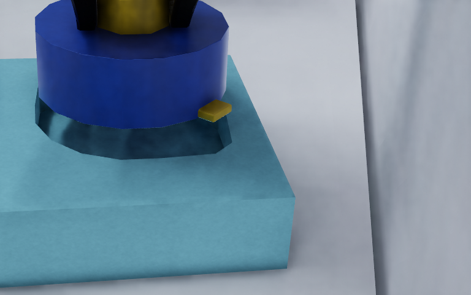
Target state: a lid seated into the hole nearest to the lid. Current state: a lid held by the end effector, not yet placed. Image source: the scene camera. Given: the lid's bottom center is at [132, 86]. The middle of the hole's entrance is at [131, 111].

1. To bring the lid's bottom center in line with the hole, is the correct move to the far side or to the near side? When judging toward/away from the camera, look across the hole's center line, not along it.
near side

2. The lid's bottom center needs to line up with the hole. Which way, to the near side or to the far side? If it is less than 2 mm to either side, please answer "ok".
near side

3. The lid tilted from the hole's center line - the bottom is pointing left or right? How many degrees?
right, 0.9 degrees

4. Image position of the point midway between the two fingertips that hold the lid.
[131, 10]

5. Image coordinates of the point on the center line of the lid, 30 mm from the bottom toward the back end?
[132, 12]

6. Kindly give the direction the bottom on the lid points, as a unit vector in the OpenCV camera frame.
[-0.05, 0.88, 0.48]

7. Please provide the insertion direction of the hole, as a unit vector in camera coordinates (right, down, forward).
[-0.07, 0.87, 0.49]

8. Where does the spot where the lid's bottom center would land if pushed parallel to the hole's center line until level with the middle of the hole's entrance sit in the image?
[132, 104]

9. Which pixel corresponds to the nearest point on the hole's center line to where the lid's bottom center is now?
[131, 92]
